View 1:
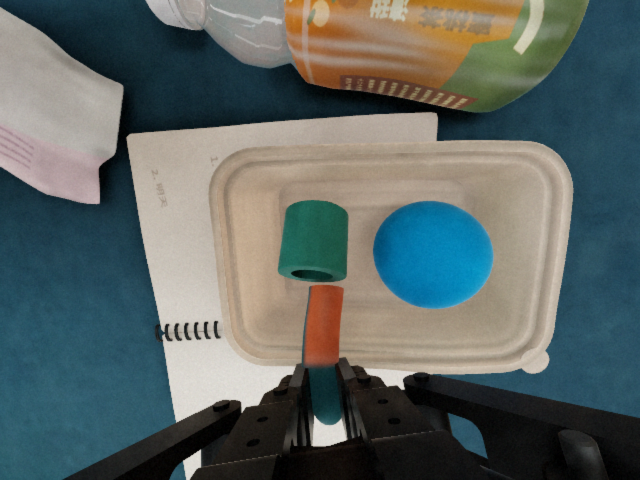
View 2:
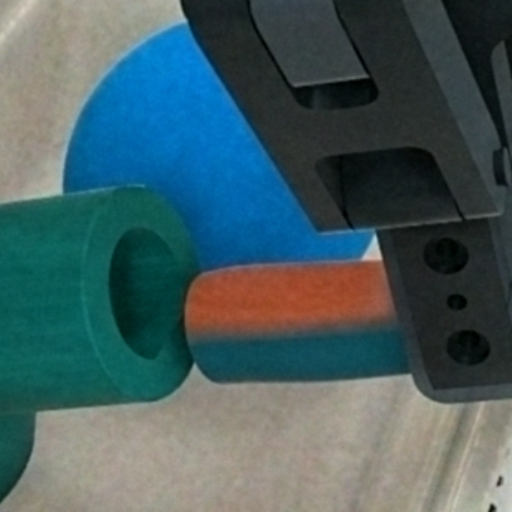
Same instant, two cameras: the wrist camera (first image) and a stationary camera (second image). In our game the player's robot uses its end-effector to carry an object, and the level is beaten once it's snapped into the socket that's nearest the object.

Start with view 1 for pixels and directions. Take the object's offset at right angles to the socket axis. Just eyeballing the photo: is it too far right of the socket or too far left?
It's too far right.
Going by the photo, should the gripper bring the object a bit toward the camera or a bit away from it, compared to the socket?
A bit toward the camera, 12.8 mm.
